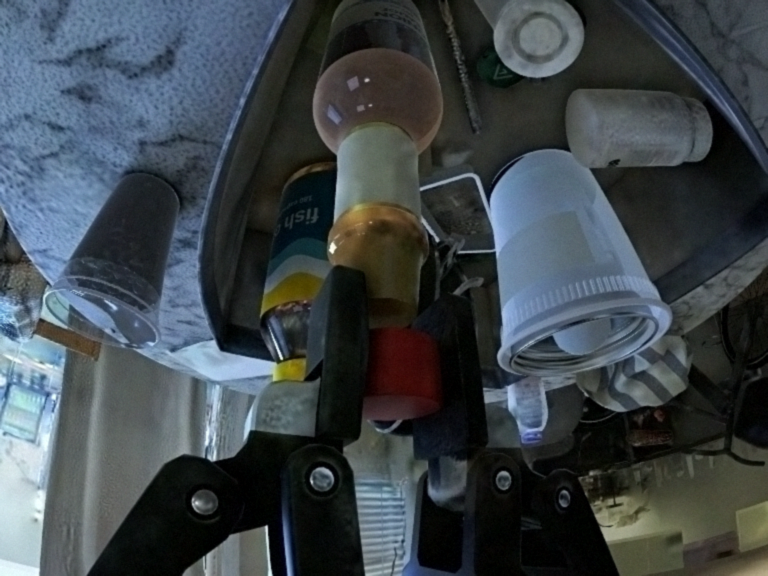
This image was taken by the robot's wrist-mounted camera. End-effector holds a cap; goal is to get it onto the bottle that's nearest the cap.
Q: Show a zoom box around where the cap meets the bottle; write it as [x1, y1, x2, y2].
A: [290, 250, 480, 440]
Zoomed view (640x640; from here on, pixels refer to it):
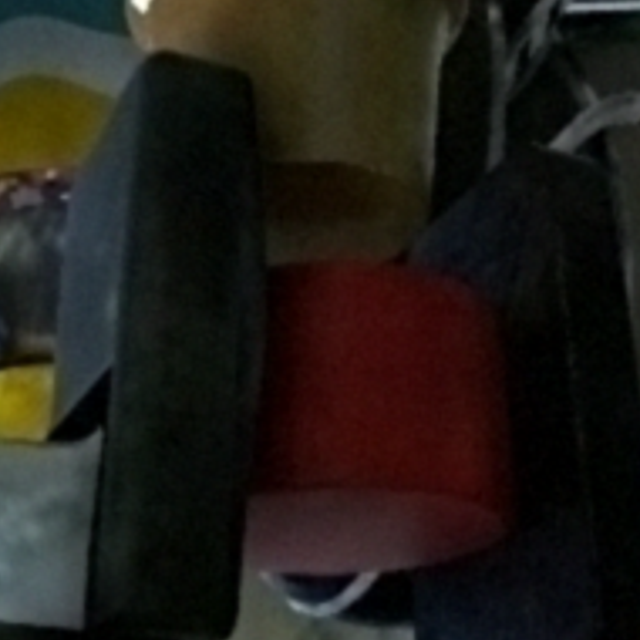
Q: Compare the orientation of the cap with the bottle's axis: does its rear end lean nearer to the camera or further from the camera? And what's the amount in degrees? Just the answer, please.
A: nearer, 1°
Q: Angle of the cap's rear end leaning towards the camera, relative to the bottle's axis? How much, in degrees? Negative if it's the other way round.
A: 1
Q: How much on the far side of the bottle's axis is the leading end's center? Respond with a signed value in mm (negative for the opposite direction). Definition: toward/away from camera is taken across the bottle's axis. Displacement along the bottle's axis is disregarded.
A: 2.6
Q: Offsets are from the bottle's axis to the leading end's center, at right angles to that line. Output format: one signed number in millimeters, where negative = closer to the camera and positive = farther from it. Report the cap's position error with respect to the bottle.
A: 2.6
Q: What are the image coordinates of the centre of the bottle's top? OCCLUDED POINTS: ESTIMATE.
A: [300, 225]
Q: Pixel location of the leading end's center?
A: [327, 333]
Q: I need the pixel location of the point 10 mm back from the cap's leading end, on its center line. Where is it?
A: [329, 470]
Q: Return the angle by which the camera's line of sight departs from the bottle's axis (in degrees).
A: 63°
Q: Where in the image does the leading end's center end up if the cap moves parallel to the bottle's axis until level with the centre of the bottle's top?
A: [325, 240]
